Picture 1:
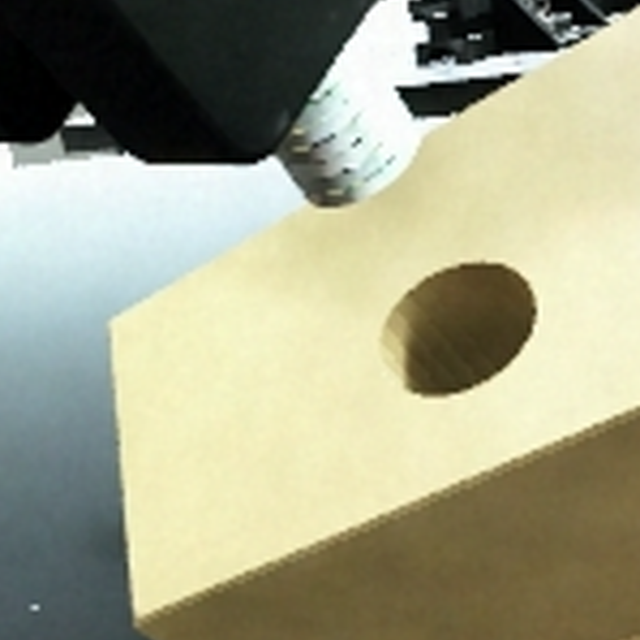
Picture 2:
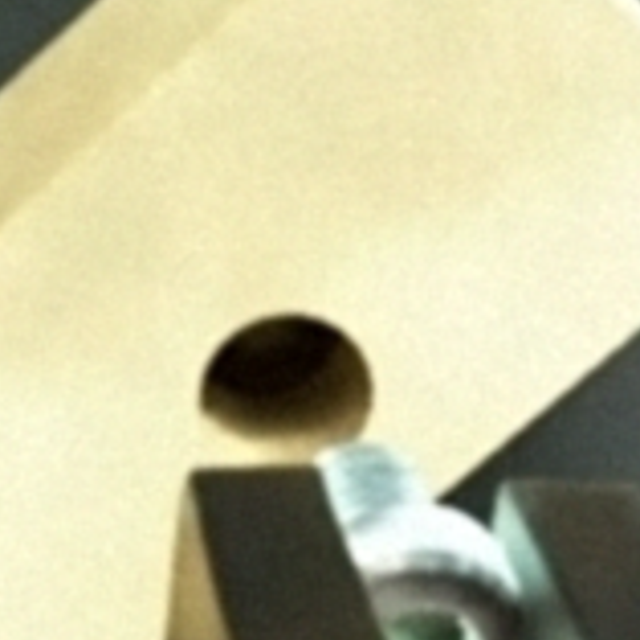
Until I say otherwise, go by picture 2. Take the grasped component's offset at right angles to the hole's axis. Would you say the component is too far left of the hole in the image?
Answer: No
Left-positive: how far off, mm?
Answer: -2.2 mm
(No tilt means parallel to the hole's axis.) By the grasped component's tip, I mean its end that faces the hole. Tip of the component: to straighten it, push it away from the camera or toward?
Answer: Toward
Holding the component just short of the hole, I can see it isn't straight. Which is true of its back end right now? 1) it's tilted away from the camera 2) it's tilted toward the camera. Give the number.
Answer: 2
